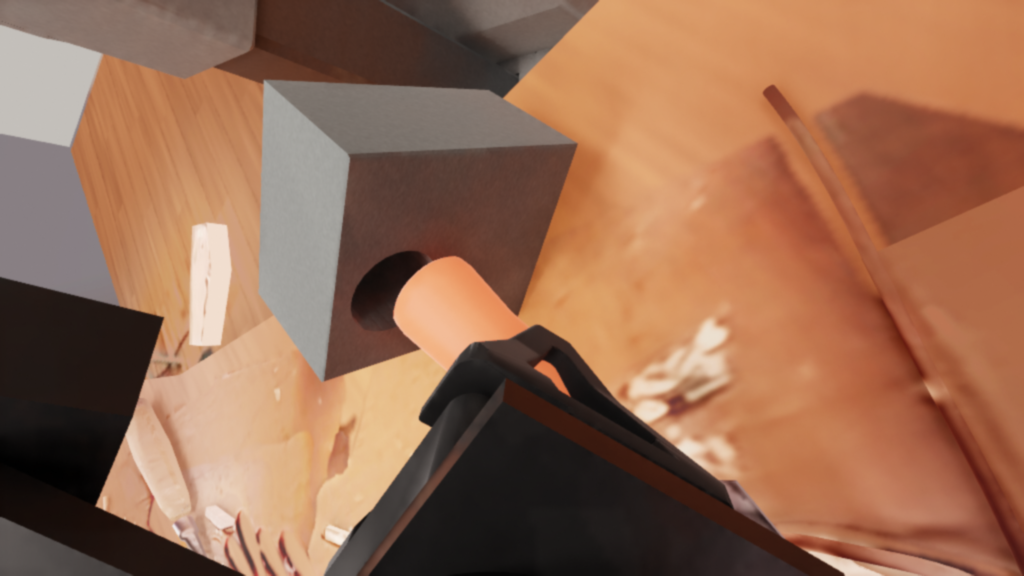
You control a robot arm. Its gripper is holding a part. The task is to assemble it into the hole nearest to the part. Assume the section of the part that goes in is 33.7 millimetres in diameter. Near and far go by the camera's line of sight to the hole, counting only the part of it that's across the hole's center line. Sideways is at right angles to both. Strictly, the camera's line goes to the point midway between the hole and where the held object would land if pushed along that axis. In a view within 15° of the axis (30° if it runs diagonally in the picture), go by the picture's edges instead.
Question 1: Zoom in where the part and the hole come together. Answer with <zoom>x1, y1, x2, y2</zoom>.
<zoom>310, 150, 540, 380</zoom>
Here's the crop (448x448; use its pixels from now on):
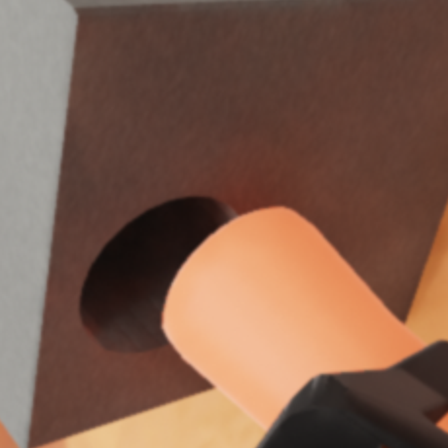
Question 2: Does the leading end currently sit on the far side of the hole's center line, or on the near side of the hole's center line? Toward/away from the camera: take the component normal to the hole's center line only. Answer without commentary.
far side
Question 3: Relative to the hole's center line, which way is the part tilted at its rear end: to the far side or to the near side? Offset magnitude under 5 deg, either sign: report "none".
far side
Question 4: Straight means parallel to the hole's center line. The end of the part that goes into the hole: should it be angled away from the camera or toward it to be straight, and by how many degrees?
Away from the camera, 11.8°
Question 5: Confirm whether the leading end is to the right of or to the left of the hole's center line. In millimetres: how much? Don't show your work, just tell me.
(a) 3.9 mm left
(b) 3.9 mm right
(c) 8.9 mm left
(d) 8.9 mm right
d
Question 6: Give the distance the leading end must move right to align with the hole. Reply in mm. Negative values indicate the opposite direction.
-8.9
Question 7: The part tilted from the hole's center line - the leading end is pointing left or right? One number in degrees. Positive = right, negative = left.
-0.4
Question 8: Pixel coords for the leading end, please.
(226, 269)
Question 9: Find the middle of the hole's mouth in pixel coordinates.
(166, 277)
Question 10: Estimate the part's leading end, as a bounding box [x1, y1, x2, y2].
[158, 202, 290, 332]
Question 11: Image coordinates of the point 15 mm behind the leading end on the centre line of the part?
(279, 321)
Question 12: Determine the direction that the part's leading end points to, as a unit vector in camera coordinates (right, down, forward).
[-0.69, -0.63, 0.34]
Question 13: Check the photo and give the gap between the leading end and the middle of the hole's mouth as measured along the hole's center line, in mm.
4.1
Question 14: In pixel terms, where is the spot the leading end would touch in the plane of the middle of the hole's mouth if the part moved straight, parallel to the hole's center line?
(214, 257)
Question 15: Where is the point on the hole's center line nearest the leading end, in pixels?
(178, 289)
